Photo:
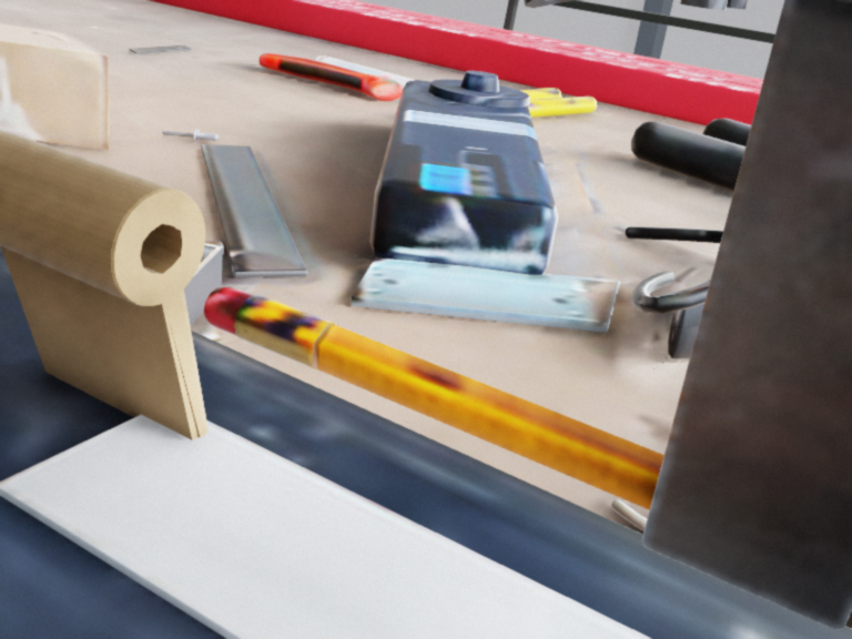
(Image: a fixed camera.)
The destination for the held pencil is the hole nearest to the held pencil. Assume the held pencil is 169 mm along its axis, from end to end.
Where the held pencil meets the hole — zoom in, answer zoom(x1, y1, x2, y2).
zoom(120, 110, 420, 410)
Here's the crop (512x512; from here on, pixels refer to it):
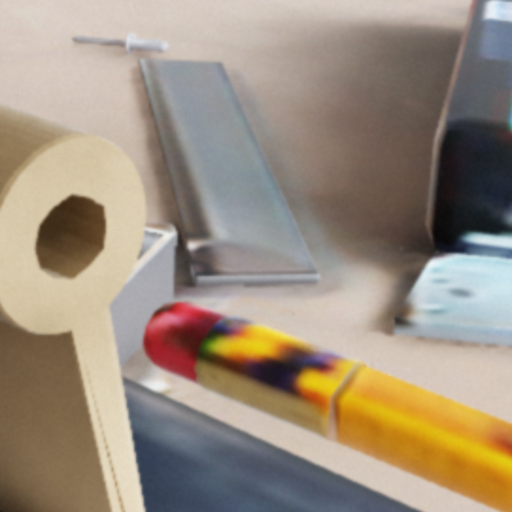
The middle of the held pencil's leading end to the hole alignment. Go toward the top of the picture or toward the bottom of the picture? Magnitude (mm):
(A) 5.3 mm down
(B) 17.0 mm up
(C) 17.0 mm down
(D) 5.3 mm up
D
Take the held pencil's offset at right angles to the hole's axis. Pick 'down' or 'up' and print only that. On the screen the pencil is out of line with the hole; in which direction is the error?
down
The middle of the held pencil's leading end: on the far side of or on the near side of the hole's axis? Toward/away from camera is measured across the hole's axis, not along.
far side
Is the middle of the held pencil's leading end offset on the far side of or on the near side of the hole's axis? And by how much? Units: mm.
far side, 3.6 mm
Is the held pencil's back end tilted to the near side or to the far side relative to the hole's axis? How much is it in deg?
far side, 1°
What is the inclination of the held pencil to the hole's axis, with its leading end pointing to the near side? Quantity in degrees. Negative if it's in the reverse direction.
1
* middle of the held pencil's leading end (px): (163, 330)
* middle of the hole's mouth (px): (72, 237)
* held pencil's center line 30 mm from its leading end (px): (414, 431)
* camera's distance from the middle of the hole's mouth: 15.5 cm
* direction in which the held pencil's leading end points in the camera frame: [-0.86, -0.31, 0.41]
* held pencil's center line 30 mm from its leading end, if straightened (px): (410, 431)
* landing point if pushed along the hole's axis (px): (75, 294)
